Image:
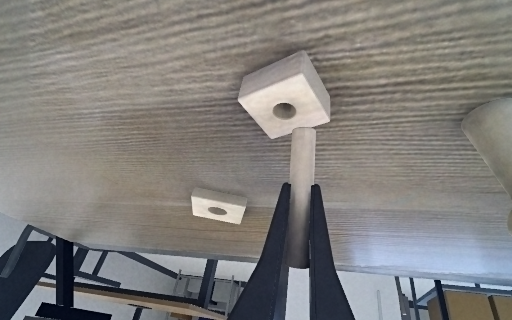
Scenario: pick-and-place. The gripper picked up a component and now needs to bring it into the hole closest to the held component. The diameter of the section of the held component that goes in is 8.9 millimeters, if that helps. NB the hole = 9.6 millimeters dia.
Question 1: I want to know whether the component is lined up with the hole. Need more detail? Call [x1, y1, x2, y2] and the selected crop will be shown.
[230, 90, 400, 260]
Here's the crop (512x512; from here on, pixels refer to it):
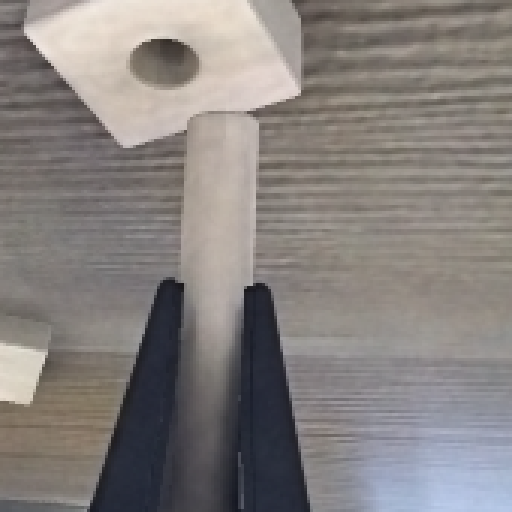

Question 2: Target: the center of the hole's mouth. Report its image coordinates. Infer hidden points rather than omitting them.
(163, 66)

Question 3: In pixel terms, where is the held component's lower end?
(222, 119)

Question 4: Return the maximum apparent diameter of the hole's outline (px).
69 px

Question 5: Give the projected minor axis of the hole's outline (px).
49 px

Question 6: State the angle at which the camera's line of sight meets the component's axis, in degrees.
74°

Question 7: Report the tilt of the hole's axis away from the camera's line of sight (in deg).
45°

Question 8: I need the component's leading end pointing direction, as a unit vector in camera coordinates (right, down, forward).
[0.06, -0.99, 0.15]

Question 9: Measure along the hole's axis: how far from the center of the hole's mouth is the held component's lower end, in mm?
14 mm

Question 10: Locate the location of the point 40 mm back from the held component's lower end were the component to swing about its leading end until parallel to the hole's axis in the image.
(203, 430)

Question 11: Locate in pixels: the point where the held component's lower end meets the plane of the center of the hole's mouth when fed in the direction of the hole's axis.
(227, 42)

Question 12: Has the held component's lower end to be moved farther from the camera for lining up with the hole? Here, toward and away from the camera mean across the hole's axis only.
yes

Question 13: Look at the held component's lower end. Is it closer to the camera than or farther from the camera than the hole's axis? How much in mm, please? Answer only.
closer, 5 mm

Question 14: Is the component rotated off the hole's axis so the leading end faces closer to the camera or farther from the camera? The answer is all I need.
closer

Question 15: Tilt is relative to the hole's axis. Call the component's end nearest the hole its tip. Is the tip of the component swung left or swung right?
It's swung left.

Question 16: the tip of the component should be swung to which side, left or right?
right

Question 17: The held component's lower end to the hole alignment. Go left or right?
left
